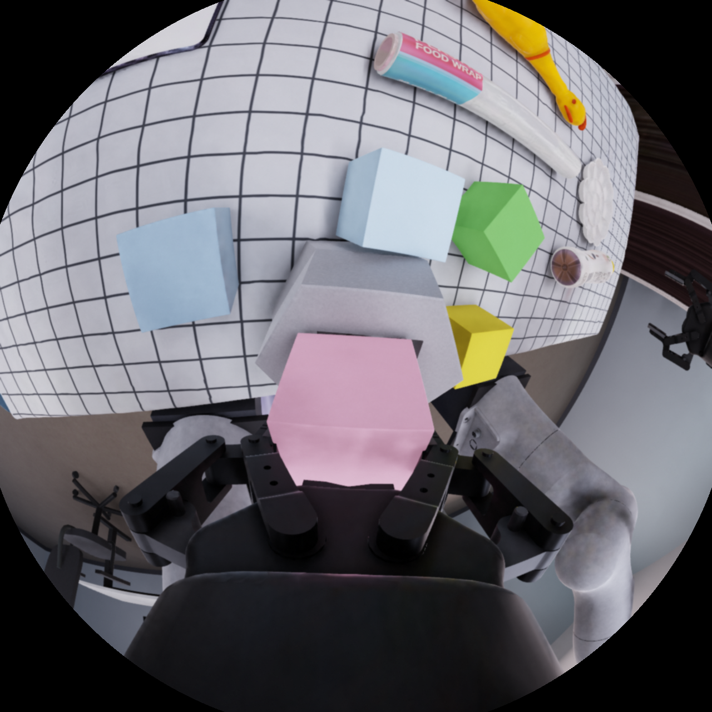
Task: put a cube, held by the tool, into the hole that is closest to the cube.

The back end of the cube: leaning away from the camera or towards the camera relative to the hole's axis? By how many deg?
9.3 deg towards
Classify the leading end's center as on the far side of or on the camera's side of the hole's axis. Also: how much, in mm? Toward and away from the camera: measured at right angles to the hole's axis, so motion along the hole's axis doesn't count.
5 mm to the camera's side
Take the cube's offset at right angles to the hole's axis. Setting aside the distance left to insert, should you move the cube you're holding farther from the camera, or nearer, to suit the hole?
Farther
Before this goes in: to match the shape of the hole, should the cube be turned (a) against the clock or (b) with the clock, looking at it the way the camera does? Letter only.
b
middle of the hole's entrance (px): [361, 373]
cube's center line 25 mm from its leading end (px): [350, 406]
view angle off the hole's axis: 49.7 deg
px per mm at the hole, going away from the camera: 0.9
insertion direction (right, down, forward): [0.04, -0.72, 0.70]
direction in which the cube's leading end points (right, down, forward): [0.02, -0.60, 0.80]
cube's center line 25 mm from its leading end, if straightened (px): [350, 410]
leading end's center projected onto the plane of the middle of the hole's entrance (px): [352, 368]
